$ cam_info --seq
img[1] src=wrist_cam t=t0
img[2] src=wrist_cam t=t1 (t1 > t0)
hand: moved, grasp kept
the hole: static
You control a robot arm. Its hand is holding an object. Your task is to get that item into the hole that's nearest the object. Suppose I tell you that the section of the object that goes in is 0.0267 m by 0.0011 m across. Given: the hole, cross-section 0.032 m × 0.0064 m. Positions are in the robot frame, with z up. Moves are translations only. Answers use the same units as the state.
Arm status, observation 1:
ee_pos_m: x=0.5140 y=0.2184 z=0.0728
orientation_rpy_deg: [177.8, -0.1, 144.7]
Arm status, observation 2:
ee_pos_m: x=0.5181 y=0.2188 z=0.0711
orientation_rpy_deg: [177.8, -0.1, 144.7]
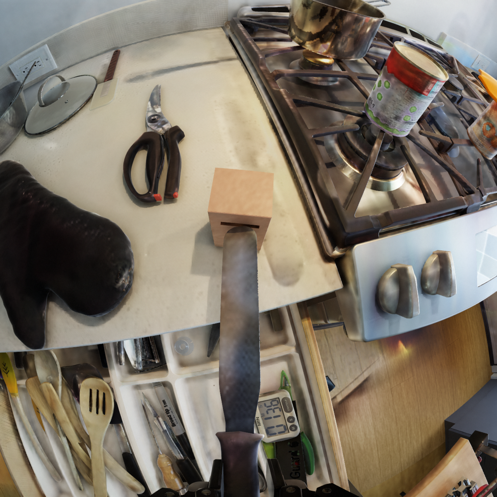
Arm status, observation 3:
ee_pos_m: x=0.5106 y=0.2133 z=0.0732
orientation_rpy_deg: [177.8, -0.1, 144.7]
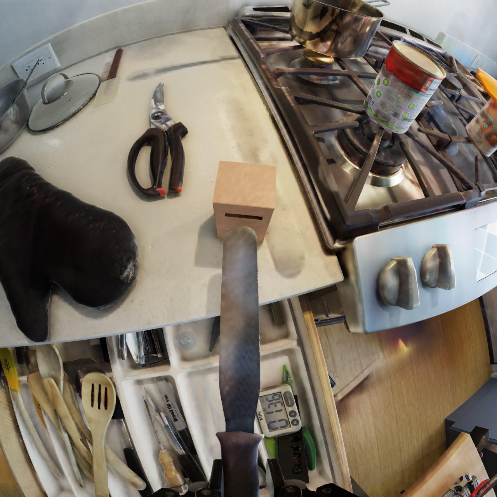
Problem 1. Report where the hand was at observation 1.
x=0.5140 y=0.2184 z=0.0728
